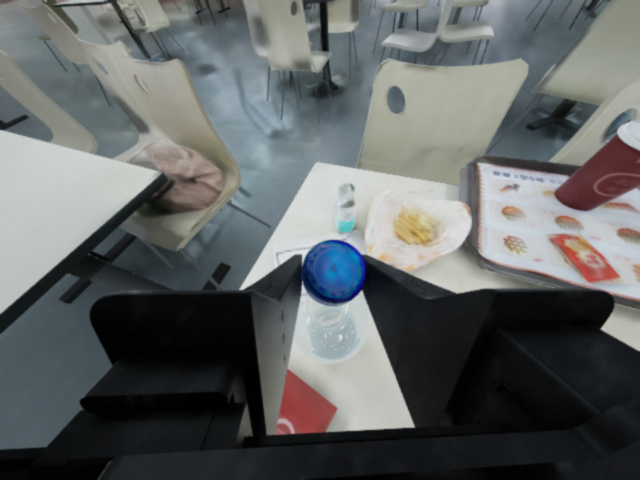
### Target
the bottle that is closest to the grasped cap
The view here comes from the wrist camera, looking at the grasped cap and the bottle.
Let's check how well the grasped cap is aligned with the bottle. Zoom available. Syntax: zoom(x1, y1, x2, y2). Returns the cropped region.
zoom(260, 230, 380, 350)
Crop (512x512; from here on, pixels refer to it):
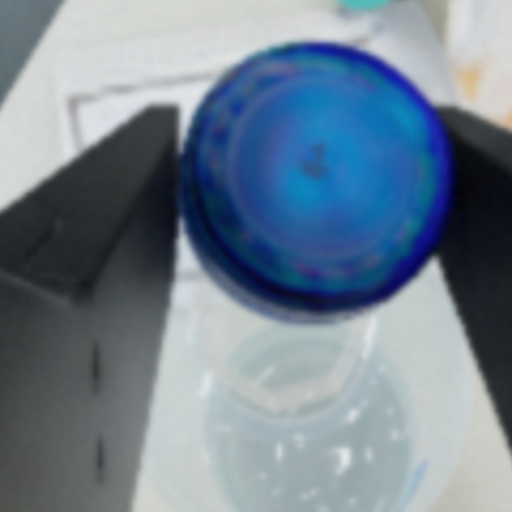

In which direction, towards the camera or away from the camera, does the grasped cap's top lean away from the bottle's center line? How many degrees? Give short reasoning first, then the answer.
Lower end at [304, 194]
10 mm back along its center line: [314, 176]
If it were straight, that would be at [301, 164]
The difference has a component of 13.3 px towards the camera
At about 7.88 px/mm, that's 13.3 / 7.88 = 1.7 mm
Its top leans asin(1.7 / 10) = 10° that way, so its lower end points away from the camera
=> 10° towards

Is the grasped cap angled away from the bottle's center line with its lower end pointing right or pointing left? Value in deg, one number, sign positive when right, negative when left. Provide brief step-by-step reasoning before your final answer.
Lower end at [304, 194]
10 mm back along its center line: [314, 176]
If it were straight, that would be at [301, 164]
The difference has a component of 11.1 px right
At about 8.41 px/mm, that's 11.1 / 8.41 = 1.3 mm
Its top leans asin(1.3 / 10) = 7° that way, so its lower end points left
=> -7

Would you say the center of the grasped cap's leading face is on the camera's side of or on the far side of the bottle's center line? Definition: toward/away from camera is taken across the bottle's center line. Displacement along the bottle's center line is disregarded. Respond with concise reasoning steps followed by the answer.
Lower end at [304, 194], bottle at [280, 304]
Gap along the axis ≈ 25.5 mm
Pushed straight on, it lands at [310, 253]
Its miss has a component of 45.3 px away from the camera
Scale that way ≈ 6.52 px/mm
Offset = 45.3 / 6.52 = 6.9 mm
=> Far side

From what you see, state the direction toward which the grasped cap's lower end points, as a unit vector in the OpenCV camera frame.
[-0.07, 0.38, 0.92]

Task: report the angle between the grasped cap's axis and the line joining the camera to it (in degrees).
14

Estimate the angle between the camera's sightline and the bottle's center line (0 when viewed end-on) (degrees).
14

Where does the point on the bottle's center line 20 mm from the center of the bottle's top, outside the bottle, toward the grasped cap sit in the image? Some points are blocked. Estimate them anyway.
[271, 266]
